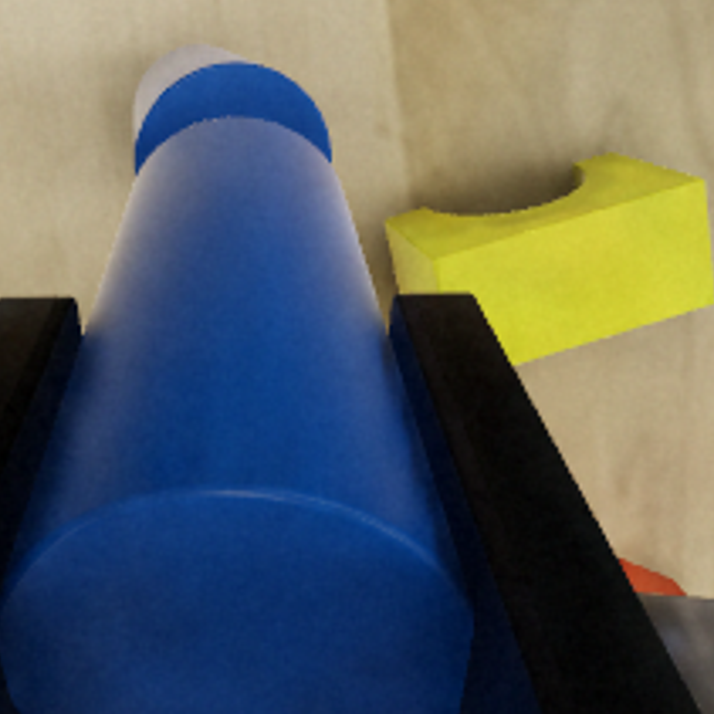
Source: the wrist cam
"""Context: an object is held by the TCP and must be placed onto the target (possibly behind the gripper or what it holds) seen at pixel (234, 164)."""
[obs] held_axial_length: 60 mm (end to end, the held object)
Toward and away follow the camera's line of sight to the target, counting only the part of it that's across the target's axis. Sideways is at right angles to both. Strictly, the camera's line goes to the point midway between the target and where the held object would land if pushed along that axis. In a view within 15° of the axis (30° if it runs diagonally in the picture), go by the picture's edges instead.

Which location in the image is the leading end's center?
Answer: x=236, y=217
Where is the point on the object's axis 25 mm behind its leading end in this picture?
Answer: x=235, y=327
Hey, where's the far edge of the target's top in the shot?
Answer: x=281, y=246
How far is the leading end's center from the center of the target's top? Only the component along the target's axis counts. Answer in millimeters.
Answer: Can't tell exactly when looking along the axis: roughly 7 to 18 mm. A look from the side would help.
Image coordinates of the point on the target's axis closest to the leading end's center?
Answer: x=243, y=177
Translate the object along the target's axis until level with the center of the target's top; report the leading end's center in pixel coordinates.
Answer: x=228, y=201
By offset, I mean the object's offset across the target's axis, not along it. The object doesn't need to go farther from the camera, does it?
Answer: No, it doesn't.
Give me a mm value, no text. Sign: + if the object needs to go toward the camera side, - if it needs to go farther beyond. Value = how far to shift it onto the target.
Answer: 4
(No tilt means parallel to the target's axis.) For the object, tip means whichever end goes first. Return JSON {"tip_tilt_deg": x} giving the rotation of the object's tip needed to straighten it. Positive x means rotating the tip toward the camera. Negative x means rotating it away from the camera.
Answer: {"tip_tilt_deg": -6}
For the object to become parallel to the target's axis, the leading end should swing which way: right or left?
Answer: Left
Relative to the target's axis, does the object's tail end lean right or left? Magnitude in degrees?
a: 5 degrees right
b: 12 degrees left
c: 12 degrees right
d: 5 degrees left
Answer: b
